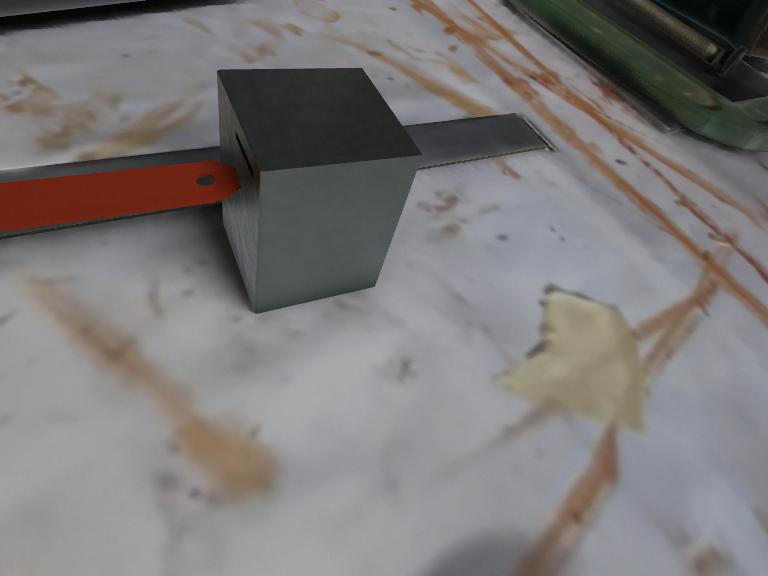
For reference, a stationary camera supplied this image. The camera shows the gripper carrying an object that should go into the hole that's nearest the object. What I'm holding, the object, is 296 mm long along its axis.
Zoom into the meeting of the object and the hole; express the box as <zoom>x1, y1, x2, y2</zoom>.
<zoom>0, 0, 350, 350</zoom>
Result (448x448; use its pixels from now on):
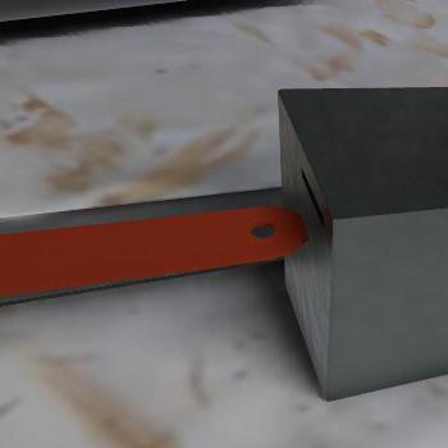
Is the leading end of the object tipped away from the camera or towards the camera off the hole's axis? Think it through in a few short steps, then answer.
If it were straight, the object would be seen about 79° from end-on
It's seen about 84° from end-on
Its back end leans 84 - 79 = 5° away from the camera, so its leading end points towards the camera
=> towards
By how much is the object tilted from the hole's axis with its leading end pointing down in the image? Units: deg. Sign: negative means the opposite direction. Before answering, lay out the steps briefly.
Leading end at (304,226)
30 mm back along its center line: (112,250)
If it were straight, that would be at (109,247)
The difference has a component of 3.0 px down in the image
At about 6.64 px/mm, that's 3.0 / 6.64 = 0.5 mm
Its back end leans asin(0.5 / 30) = 1° that way, so its leading end points up in the image
=> -1
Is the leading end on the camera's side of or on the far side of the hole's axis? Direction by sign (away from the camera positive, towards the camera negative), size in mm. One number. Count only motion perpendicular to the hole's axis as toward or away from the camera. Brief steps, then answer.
Leading end at (304,226), hole at (312,197)
Gap along the axis ≈ 1.6 mm
Pushed straight in, it lands at (314,225)
Its miss has a component of 3.3 px away from the camera
Scale that way ≈ 1.21 px/mm
Offset = 3.3 / 1.21 = 2.7 mm
=> 2.7
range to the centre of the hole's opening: 11.3 cm
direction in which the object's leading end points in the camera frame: [0.92, -0.20, 0.34]
